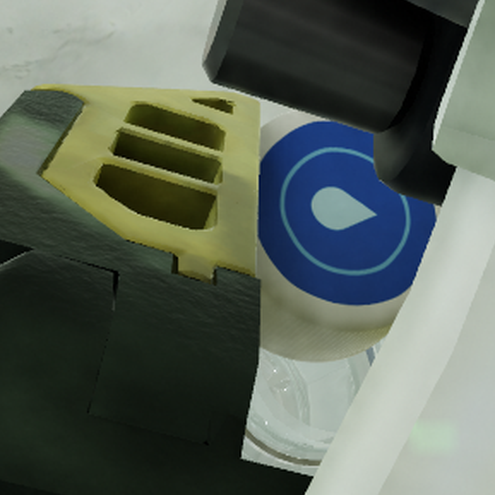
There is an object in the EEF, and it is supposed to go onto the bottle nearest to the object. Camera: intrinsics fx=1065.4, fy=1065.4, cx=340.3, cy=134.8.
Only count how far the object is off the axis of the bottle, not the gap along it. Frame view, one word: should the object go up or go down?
down
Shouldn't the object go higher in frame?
No
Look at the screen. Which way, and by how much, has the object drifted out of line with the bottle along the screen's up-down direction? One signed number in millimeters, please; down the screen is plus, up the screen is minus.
-12.2 mm
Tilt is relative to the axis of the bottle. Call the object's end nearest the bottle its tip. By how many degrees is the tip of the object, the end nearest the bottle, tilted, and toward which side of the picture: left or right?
5° to the left
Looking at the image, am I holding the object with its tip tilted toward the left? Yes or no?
Yes
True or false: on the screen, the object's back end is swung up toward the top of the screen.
True
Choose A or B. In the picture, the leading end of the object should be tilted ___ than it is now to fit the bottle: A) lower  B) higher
B
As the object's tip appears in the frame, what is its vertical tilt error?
Tip tilted down
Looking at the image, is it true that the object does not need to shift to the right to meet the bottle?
No
